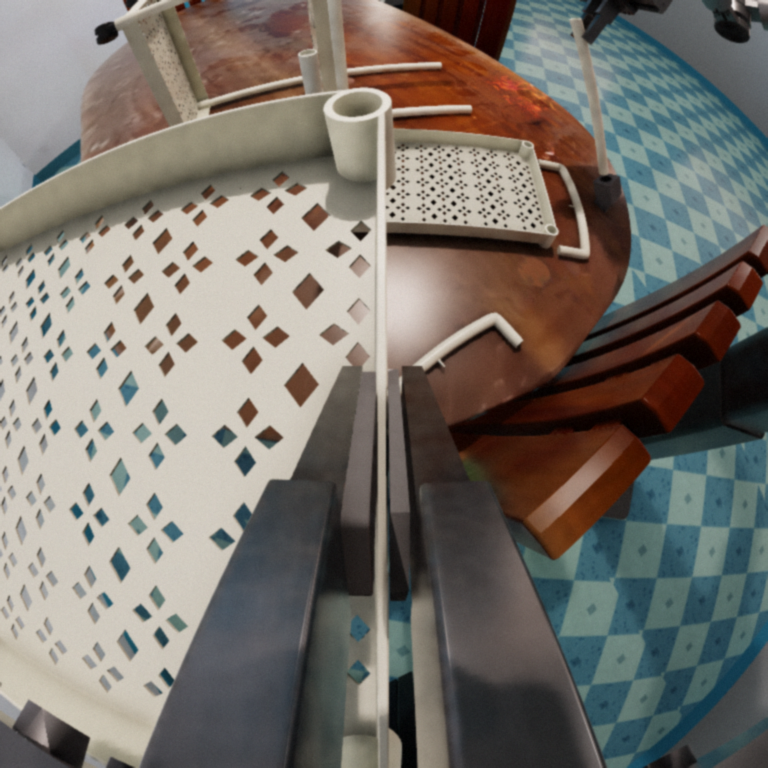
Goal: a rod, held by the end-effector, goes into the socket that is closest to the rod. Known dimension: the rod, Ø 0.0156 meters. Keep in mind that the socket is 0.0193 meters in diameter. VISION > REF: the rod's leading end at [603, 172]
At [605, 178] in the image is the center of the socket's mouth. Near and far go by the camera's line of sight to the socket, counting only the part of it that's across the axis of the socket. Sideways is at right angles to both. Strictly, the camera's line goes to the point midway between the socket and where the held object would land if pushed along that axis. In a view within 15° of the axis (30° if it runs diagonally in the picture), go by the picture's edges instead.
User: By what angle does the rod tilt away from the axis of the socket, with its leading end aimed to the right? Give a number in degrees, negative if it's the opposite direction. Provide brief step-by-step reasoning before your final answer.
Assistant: Leading end at [603, 172]
50 mm back along its center line: [600, 145]
If it were straight, that would be at [598, 144]
The difference has a component of 2.0 px to the right
At about 0.65 px/mm, that's 2.0 / 0.65 = 3.1 mm
Its back end leans asin(3.1 / 50) = 4° that way, so its leading end points to the left
Answer: -4
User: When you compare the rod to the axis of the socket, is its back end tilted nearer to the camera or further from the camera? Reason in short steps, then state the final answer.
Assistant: If it were straight, the rod would be seen about 62° from end-on
It's seen about 58° from end-on
Its back end leans 62 - 58 = 4° nearer to the camera, so its leading end points further from the camera
Answer: nearer
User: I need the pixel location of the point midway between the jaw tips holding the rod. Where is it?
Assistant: [581, 39]
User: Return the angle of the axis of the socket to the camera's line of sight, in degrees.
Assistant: 61 degrees
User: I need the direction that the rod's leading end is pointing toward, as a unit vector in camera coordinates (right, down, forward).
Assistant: [0.44, 0.46, 0.77]
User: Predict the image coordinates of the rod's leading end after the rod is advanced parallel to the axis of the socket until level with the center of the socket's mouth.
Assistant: [604, 178]
